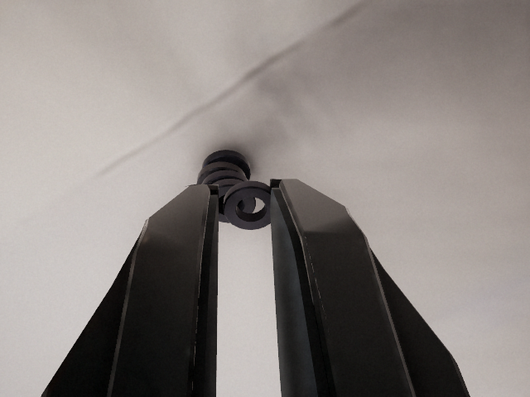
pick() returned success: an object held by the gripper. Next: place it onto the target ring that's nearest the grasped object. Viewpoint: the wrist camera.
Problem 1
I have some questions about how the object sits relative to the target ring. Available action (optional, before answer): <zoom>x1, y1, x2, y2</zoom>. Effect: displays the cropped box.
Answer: <zoom>140, 110, 320, 290</zoom>
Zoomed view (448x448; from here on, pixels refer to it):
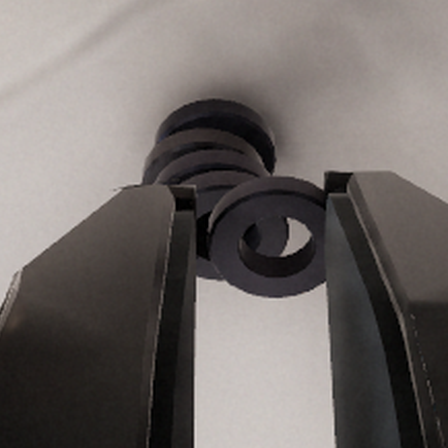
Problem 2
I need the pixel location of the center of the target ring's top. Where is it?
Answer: [224, 236]
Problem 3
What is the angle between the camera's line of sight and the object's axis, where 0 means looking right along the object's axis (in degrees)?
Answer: 37°
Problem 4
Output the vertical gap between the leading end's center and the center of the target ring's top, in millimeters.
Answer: 3 mm
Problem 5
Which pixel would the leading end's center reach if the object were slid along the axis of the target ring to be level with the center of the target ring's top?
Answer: [273, 198]
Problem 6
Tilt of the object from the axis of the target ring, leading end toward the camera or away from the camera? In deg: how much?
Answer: Away, 4°
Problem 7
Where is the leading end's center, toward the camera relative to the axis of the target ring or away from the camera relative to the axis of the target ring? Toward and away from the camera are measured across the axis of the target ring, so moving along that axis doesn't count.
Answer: Toward
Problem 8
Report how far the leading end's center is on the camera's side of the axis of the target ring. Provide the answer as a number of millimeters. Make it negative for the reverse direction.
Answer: 3
